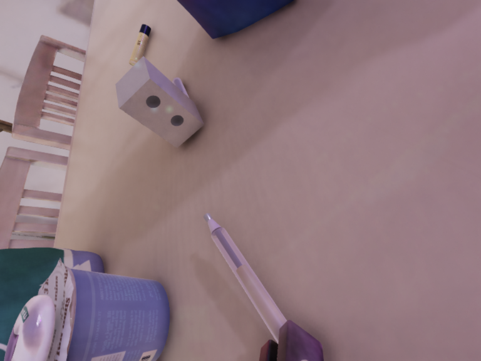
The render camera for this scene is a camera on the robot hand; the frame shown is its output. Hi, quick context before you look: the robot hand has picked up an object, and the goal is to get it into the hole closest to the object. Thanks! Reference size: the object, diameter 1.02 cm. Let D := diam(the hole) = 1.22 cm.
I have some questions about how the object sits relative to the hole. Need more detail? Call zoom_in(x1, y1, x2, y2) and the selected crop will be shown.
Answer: zoom_in(100, 80, 320, 300)
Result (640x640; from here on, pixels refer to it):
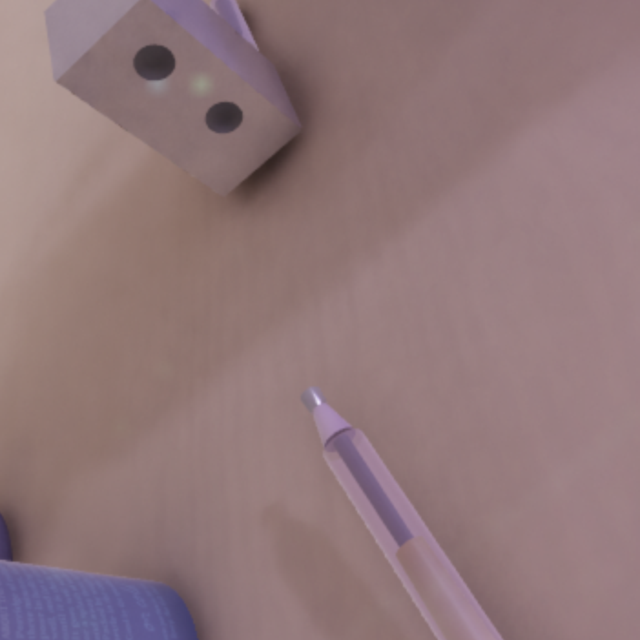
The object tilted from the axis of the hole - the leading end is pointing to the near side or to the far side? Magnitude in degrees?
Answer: near side, 2°
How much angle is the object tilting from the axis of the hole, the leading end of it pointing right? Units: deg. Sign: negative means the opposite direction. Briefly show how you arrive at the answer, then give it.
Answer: Leading end at x=310, y=394
50 mm back along its center line: x=425, y=570
If it were straight, that would be at x=378, y=592
The difference has a component of 51.5 px right
At about 5.09 px/mm, that's 51.5 / 5.09 = 10.1 mm
Its tail end leans asin(10.1 / 50) = 12° that way, so its leading end points left
=> -12
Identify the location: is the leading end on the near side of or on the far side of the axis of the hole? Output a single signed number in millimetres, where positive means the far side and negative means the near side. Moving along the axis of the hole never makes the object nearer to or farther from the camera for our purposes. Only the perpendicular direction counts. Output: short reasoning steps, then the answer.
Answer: Leading end at x=310, y=394, hole at x=224, y=117
Gap along the axis ≈ 117.6 mm
Pushed straight in, it lands at x=212, y=110
Its miss has a component of 10.9 px to the near side
Scale that way ≈ 2.61 px/mm
Offset = 10.9 / 2.61 = 4.2 mm
=> -4.2
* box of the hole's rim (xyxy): [205, 101, 242, 133]
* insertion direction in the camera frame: [-0.34, -0.70, 0.63]
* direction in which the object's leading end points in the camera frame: [-0.53, -0.64, 0.56]
